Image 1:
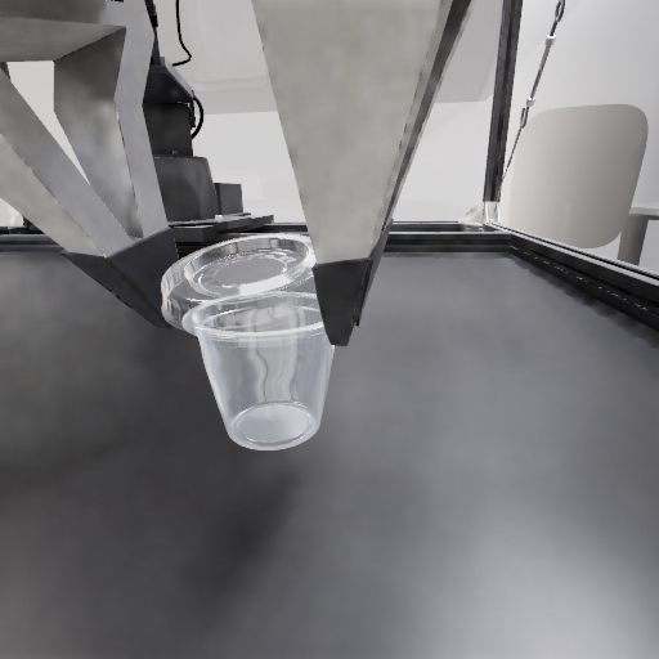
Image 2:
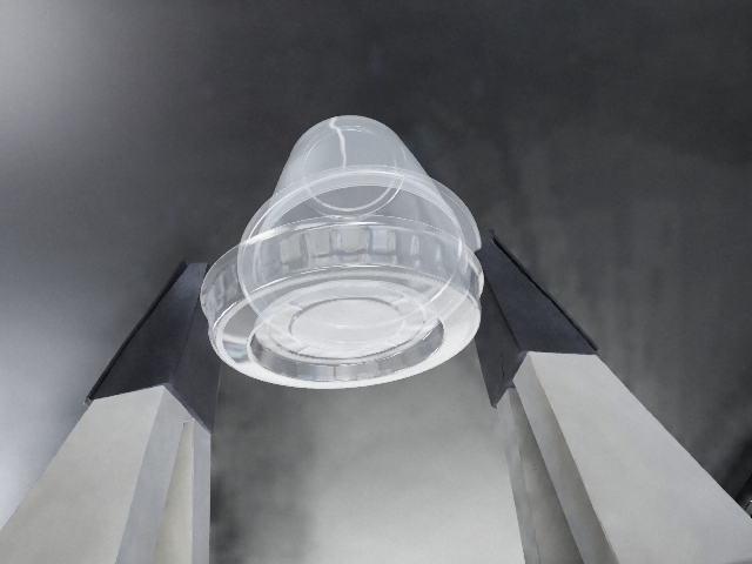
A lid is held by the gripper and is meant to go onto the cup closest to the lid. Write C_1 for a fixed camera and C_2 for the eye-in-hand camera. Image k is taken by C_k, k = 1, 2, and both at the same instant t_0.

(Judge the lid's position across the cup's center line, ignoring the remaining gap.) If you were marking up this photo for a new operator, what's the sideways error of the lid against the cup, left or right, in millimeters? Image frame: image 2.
Left, 3.4 mm

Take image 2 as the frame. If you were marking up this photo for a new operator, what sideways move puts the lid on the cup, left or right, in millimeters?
Right, 3.4 mm

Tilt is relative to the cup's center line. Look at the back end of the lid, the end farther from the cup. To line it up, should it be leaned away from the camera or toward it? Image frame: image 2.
Toward it

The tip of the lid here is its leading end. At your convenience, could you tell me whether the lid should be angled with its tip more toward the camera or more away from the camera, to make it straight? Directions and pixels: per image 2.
Away

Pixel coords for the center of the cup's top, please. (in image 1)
[266, 309]

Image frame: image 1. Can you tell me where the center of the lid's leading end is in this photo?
[253, 287]

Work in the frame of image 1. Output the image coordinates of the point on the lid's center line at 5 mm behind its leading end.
[249, 269]

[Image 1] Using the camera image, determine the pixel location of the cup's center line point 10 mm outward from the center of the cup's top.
[264, 272]

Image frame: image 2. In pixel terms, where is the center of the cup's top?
[362, 276]

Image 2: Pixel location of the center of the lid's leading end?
[345, 303]

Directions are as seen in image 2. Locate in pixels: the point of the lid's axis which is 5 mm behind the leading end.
[347, 329]

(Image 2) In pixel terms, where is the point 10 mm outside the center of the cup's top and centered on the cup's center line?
[367, 317]

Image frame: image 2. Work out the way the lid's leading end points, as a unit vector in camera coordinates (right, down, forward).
[-0.10, -0.84, 0.53]

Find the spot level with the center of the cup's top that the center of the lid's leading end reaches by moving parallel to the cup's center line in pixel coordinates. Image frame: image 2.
[343, 279]

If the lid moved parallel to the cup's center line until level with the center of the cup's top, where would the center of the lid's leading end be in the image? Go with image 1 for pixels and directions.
[254, 308]

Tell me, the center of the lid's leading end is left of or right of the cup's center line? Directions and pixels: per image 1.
left

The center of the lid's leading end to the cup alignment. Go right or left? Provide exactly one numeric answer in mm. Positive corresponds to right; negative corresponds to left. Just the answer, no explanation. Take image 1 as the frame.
3.2

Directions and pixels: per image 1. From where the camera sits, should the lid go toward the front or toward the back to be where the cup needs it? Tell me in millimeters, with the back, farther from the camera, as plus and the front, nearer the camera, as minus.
-1.4 mm

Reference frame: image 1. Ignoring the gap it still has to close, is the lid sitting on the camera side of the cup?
No
